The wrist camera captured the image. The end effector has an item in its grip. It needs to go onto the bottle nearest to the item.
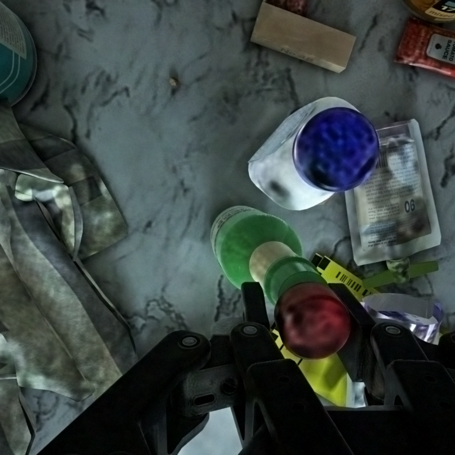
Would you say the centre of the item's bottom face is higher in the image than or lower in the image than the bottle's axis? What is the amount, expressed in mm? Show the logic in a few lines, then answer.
Leading end at [306, 312], bottle at [304, 297]
Gap along the axis ≈ 11.4 mm
Pushed straight on, it lands at [299, 302]
Its miss has a component of 4.4 px toward the bottom of the picture
Scale that way ≈ 2.48 px/mm
Offset = 4.4 / 2.48 = 1.8 mm
Answer: 1.8 mm lower
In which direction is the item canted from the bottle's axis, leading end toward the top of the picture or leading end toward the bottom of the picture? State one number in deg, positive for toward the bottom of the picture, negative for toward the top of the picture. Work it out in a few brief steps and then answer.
Leading end at [306, 312]
10 mm back along its center line: [314, 325]
If it were straight, that would be at [314, 322]
The difference has a component of 3.9 px toward the bottom of the picture
At about 2.83 px/mm, that's 3.9 / 2.83 = 1.4 mm
Its back end leans asin(1.4 / 10) = 8° that way, so its leading end points toward the top of the picture
Answer: -8
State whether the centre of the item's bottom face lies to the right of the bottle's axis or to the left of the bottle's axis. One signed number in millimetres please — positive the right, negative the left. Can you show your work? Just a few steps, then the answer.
Leading end at [306, 312], bottle at [304, 297]
Gap along the axis ≈ 11.4 mm
Pushed straight on, it lands at [299, 302]
Its miss has a component of 5.5 px to the left
Scale that way ≈ 2.52 px/mm
Offset = 5.5 / 2.52 = 2.2 mm
Answer: -2.2
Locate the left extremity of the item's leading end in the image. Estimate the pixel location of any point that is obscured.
[273, 313]
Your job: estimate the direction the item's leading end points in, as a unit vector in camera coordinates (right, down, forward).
[-0.08, -0.26, 0.96]
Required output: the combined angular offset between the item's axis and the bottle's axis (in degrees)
8
